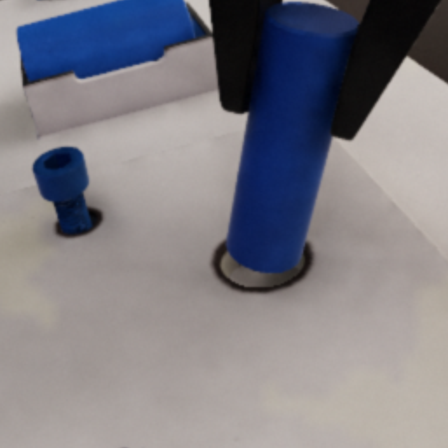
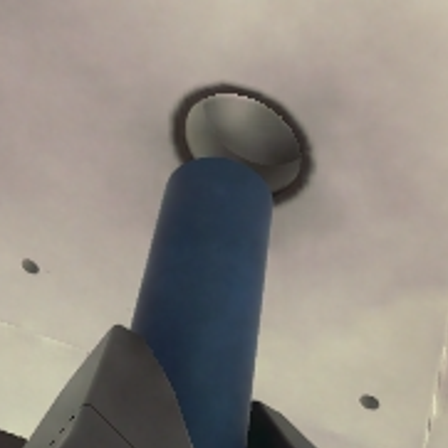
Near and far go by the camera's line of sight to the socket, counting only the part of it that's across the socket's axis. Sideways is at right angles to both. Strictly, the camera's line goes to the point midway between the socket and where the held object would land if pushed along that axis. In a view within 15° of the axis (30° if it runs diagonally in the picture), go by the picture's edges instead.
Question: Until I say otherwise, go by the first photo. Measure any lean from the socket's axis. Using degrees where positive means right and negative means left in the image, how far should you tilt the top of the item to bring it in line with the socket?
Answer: -15°

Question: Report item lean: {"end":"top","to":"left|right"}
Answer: {"end":"top","to":"right"}

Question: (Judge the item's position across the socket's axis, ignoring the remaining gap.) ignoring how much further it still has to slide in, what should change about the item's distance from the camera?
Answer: make it farther
